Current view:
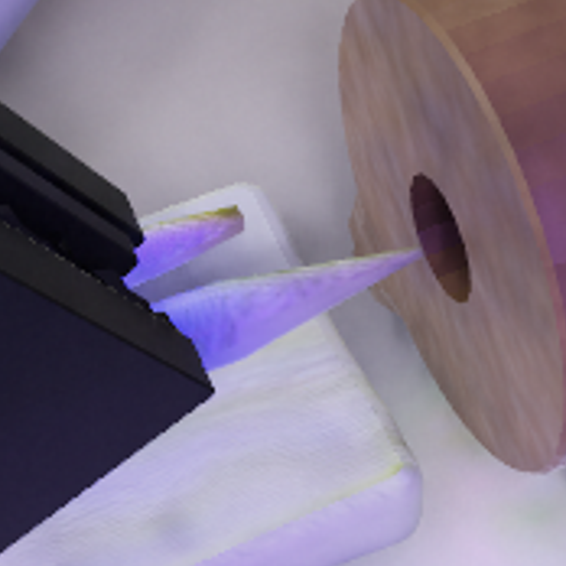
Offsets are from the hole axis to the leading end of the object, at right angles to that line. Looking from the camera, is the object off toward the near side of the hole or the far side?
Far side
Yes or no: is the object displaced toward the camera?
No
